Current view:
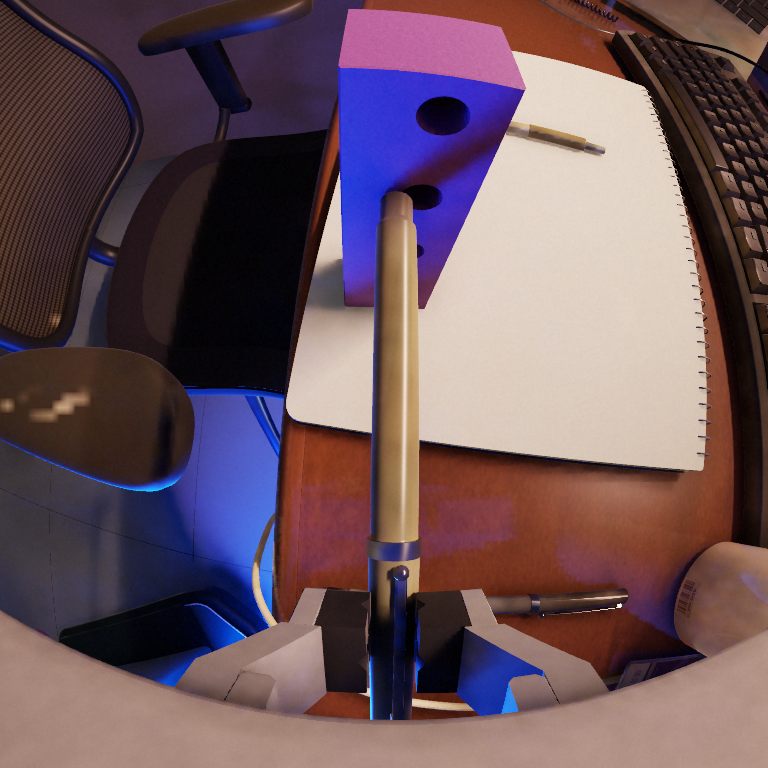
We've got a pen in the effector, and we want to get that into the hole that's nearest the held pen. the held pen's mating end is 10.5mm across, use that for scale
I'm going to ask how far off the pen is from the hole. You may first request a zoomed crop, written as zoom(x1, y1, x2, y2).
zoom(290, 120, 490, 320)
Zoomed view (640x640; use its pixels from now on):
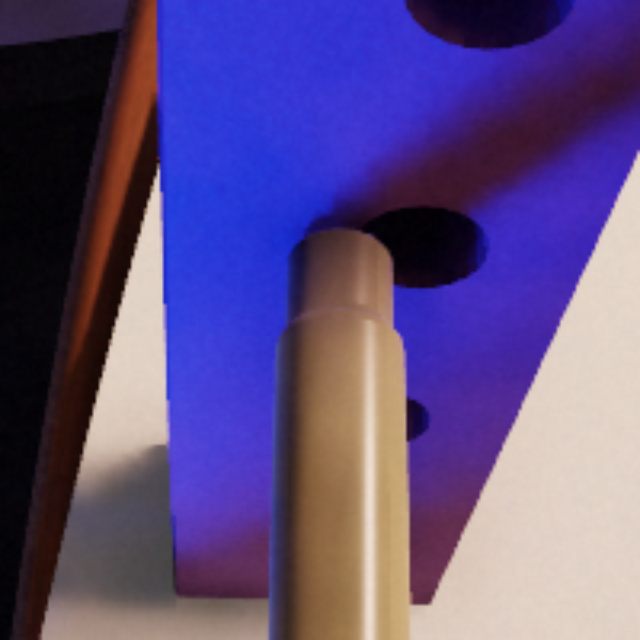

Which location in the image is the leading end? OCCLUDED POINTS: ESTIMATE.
(339, 257)

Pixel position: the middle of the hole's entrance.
(420, 249)

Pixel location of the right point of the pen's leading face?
(391, 256)

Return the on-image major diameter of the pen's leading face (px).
105 px

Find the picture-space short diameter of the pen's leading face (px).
63 px

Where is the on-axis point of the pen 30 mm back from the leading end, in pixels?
(339, 568)

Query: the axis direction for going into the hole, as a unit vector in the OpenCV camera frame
[0.01, -0.98, 0.20]

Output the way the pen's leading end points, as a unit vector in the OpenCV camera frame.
[0.01, -0.98, 0.20]

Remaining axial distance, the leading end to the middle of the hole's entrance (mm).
1 mm

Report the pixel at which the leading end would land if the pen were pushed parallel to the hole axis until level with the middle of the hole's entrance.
(339, 250)

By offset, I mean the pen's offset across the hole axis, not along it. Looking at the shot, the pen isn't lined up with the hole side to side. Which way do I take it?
Right

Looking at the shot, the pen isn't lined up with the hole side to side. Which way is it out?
Left
